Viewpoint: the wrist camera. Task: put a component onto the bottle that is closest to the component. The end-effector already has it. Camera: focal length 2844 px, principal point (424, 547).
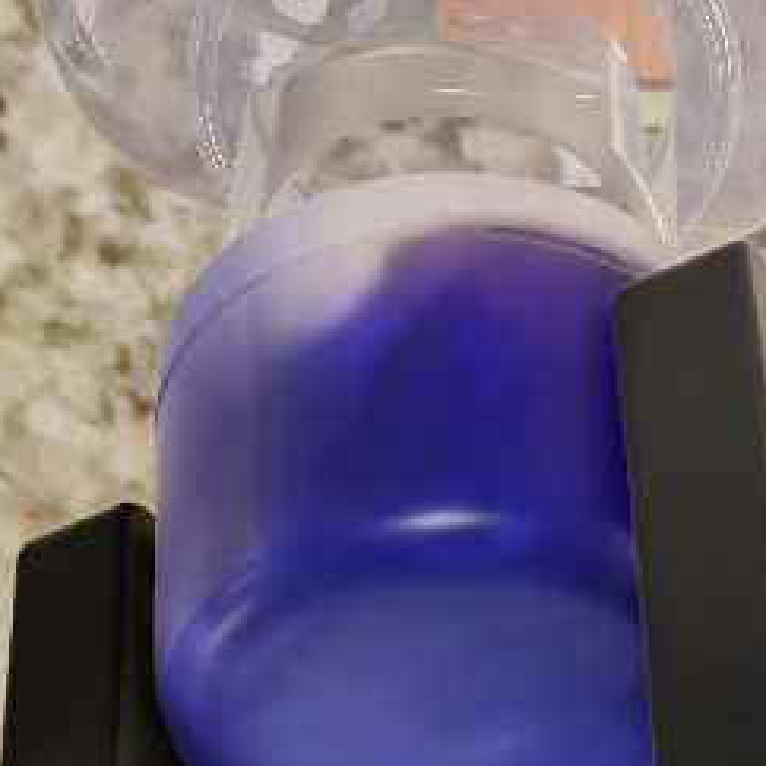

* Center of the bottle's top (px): (447, 285)
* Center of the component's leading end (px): (441, 381)
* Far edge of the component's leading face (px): (423, 564)
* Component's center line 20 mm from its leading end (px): (458, 673)
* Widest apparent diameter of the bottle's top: 455 px
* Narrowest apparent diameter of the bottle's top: 376 px
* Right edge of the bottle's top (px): (680, 303)
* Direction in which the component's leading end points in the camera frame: [-0.04, -0.76, 0.65]
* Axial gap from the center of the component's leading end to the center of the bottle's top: 4.8 mm
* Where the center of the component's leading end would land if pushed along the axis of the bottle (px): (445, 328)
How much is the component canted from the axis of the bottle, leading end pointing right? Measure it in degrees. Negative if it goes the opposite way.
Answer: -6
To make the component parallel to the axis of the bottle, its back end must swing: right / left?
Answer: Left
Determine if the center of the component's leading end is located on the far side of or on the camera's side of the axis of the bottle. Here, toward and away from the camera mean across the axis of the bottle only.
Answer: Far side
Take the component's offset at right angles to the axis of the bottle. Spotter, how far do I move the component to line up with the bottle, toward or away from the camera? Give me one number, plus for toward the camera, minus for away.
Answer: +2.9 mm
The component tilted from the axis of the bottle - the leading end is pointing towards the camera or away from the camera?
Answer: Towards
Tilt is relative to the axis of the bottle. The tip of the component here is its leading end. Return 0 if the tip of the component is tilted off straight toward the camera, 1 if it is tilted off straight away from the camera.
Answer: 0
